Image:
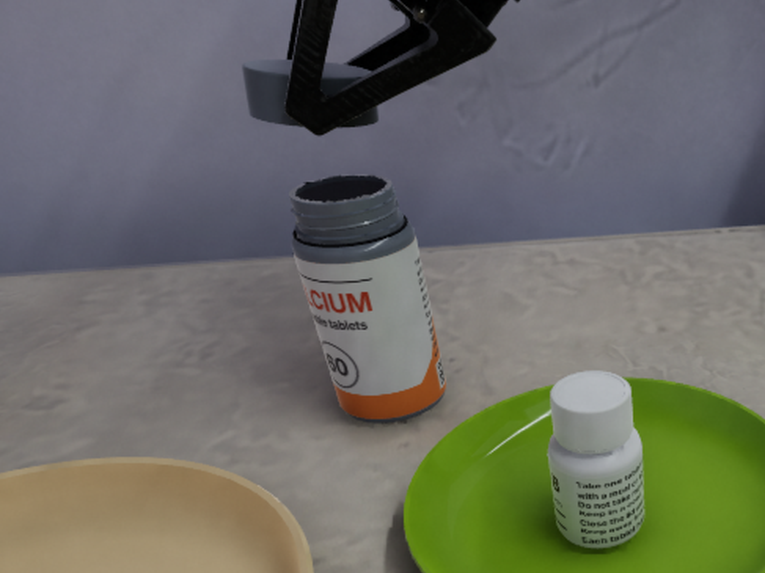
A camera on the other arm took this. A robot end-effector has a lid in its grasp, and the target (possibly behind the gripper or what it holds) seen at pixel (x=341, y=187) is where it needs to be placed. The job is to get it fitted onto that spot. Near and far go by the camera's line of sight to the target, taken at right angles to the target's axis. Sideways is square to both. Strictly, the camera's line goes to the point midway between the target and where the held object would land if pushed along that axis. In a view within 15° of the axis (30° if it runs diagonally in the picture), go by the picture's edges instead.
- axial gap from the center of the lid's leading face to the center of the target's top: 24.7 mm
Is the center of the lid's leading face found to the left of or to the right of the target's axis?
left
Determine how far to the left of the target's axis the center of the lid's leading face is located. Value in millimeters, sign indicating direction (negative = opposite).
2.6
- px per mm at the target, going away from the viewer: 0.7
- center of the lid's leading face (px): (315, 115)
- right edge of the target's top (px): (392, 181)
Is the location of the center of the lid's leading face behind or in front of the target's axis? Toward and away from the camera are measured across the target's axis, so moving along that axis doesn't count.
behind
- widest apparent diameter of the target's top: 103 px
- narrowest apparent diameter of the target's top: 27 px
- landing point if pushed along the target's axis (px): (331, 176)
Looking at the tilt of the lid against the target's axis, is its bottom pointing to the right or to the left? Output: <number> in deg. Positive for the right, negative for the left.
-7.8
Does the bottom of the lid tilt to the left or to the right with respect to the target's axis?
left
